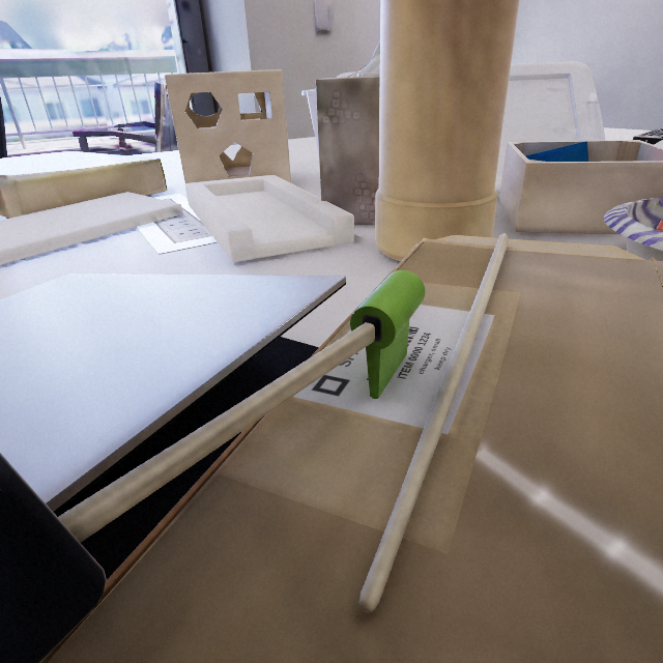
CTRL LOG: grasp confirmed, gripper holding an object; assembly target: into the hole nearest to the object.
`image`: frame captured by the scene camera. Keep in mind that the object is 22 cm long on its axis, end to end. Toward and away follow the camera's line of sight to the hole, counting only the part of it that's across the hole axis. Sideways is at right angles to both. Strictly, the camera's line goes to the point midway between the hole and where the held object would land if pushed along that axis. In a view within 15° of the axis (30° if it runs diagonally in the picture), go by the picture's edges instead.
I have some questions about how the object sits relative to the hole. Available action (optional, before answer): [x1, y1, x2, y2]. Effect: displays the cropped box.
[310, 280, 420, 390]
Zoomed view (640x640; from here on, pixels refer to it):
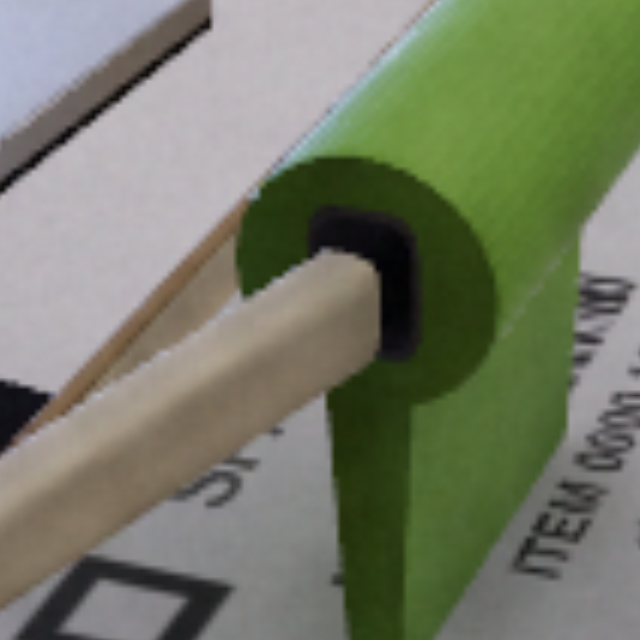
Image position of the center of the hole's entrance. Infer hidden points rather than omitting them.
[364, 284]
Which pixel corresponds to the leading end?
[352, 303]
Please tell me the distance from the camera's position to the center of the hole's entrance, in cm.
12.7 cm
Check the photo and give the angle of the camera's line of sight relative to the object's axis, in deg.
42°
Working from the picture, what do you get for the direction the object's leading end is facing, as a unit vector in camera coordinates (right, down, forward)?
[0.62, -0.36, 0.69]
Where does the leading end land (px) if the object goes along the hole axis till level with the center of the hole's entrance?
[367, 285]
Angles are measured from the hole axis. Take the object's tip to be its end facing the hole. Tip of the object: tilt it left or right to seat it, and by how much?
Left by 11°
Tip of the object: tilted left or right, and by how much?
Right by 11°
